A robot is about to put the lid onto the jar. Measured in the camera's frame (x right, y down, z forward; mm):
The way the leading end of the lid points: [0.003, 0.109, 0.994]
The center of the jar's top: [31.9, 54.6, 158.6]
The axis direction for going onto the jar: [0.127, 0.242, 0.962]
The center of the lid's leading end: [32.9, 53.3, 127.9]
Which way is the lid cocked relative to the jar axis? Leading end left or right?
Left

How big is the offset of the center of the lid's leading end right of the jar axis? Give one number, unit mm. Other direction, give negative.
5

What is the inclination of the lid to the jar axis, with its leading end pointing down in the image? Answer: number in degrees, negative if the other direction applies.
-8

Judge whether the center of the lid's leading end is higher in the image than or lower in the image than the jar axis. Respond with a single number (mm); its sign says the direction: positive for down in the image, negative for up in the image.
6
